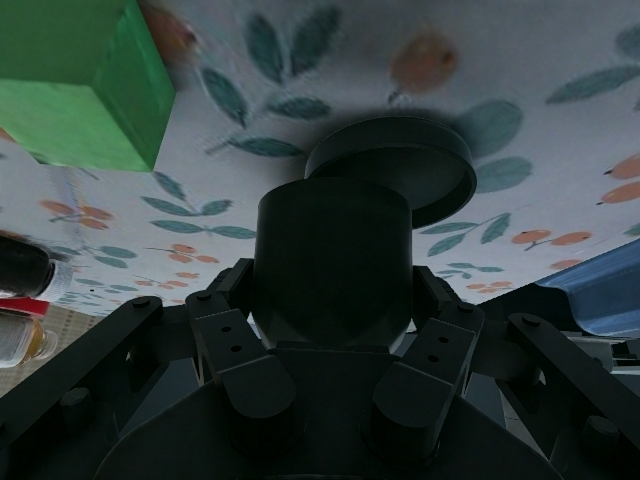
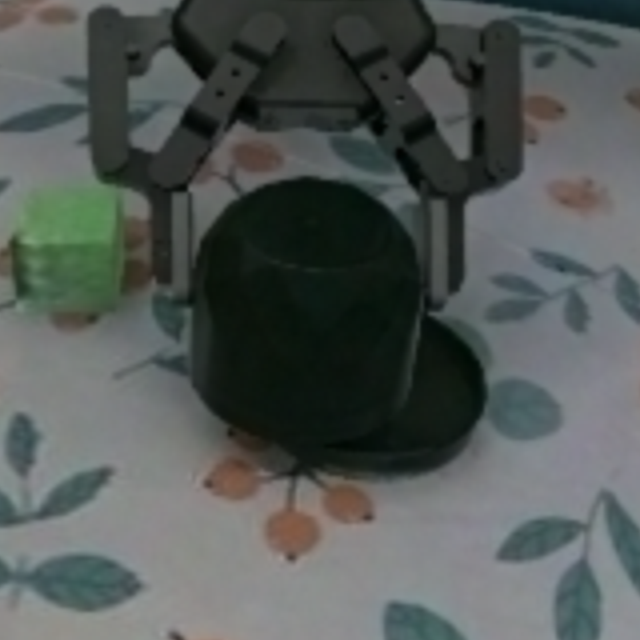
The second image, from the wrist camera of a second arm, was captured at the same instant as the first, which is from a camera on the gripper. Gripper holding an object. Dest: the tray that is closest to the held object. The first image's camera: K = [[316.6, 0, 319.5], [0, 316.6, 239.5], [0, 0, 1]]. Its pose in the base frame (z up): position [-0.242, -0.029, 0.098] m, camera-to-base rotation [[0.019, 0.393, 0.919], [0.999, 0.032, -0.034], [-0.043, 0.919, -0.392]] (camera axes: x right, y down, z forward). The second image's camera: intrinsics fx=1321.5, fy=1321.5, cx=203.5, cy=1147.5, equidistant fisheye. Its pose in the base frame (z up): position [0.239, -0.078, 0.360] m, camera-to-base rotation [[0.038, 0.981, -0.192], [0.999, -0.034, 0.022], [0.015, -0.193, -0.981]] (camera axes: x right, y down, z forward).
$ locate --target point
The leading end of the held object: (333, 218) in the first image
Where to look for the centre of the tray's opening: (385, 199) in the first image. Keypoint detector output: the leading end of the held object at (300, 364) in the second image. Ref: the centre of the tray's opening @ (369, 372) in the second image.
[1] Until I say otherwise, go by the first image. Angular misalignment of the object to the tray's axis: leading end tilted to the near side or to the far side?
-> near side
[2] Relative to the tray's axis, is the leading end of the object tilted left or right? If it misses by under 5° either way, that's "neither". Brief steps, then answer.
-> Leading end at (333, 218)
50 mm back along its center line: (330, 317)
If it were straight, that would be at (331, 317)
The difference has a component of 0.7 px left
At about 2.2 px/mm, that's 0.7 / 2.2 = 0.3 mm
Its rear end leans asin(0.3 / 50) = 0° that way
Answer: neither
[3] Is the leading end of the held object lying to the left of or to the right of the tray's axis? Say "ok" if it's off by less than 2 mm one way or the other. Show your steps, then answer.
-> Leading end at (333, 218), tray at (385, 199)
Gap along the axis ≈ 9.0 mm
Pushed straight in, it lands at (334, 202)
Its miss has a component of 51.1 px left
Scale that way ≈ 1.96 px/mm
Offset = 51.1 / 1.96 = 26.1 mm
Answer: left
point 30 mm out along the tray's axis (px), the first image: (387, 254)
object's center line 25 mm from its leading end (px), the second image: (305, 314)
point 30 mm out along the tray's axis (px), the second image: (380, 313)
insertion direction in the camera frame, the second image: [-0.01, 0.19, 0.98]
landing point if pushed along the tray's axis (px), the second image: (298, 381)
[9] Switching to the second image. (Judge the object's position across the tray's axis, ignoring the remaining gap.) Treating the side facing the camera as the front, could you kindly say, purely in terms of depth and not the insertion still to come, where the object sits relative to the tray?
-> In front of it
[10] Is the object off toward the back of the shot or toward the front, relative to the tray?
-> Toward the front
